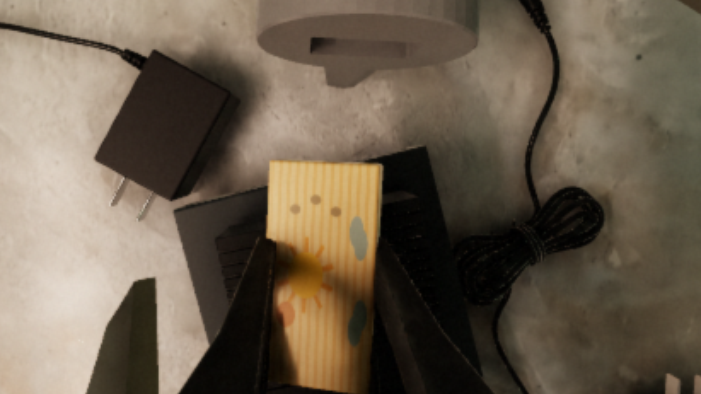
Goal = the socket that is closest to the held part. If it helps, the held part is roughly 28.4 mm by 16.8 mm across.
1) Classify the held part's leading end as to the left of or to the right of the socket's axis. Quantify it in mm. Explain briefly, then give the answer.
Leading end at (328, 161), socket at (363, 48)
Gap along the axis ≈ 31.7 mm
Pushed straight in, it lands at (333, 43)
Its miss has a component of 30.3 px left
Scale that way ≈ 3.67 px/mm
Offset = 30.3 / 3.67 = 8.3 mm
Final answer: left, 8.3 mm
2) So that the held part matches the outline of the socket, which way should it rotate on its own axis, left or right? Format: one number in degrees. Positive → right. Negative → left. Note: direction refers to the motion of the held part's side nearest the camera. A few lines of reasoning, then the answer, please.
Across its leading end, its midline runs from (278, 159) to (381, 164)
Matched to the socket, that would run from (276, 159) to (380, 163)
So it's rolled about 14° left
Final answer: 14
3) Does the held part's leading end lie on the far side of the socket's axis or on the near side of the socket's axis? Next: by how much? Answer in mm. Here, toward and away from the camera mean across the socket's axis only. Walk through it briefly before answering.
Leading end at (328, 161), socket at (363, 48)
Gap along the axis ≈ 31.7 mm
Pushed straight in, it lands at (333, 43)
Its miss has a component of 4.3 px to the near side
Scale that way ≈ 0.94 px/mm
Offset = 4.3 / 0.94 = 4.6 mm
Final answer: near side, 4.6 mm
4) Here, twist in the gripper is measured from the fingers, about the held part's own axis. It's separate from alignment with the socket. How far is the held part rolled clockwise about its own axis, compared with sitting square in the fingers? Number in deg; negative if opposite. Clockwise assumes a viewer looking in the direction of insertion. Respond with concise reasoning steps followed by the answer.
Across its leading end, its midline runs from (278, 159) to (381, 164)
Square in the fingers, that would run from (276, 159) to (380, 163)
So it's rolled about 15° counterclockwise
Final answer: -15
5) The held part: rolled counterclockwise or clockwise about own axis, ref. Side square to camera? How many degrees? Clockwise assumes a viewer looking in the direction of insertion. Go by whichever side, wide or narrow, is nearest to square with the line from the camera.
counterclockwise, 10°
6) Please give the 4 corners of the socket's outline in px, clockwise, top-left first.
(311, 37), (425, 43), (408, 58), (309, 53)
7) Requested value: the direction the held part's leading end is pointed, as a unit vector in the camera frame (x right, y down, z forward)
[0.04, -1.00, -0.03]
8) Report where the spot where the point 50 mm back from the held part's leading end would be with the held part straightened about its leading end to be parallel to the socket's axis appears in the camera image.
(321, 343)
